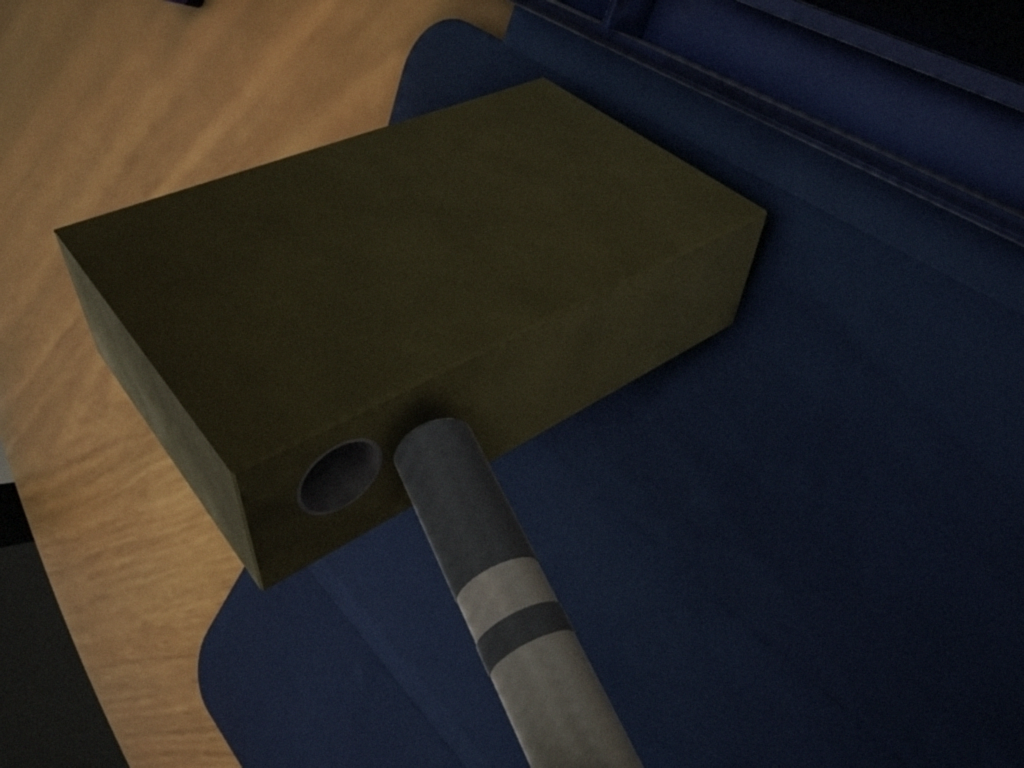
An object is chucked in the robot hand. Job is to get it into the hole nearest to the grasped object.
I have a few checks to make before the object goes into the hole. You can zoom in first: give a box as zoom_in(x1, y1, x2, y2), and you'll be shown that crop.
zoom_in(170, 220, 670, 720)
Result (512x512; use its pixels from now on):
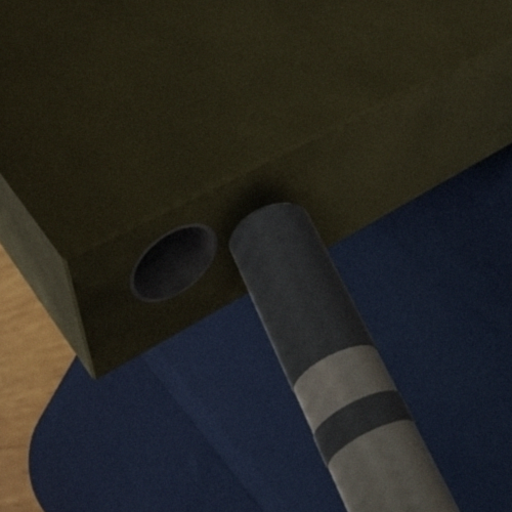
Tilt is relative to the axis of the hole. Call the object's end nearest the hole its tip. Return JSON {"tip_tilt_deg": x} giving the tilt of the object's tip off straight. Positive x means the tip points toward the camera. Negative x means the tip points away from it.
{"tip_tilt_deg": 2}
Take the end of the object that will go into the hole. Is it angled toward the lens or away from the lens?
Toward the lens
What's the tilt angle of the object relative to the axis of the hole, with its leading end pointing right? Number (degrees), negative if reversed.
+15
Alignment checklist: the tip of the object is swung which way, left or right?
right
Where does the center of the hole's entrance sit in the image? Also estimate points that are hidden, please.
(174, 263)
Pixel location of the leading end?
(266, 226)
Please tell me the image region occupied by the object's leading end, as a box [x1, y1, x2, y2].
[226, 199, 305, 252]
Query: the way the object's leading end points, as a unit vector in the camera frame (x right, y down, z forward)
[-0.42, -0.74, 0.53]
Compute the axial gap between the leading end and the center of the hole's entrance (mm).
3.5 mm
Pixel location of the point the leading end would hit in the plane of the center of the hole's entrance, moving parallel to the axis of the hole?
(248, 207)
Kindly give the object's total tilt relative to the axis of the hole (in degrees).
15 deg
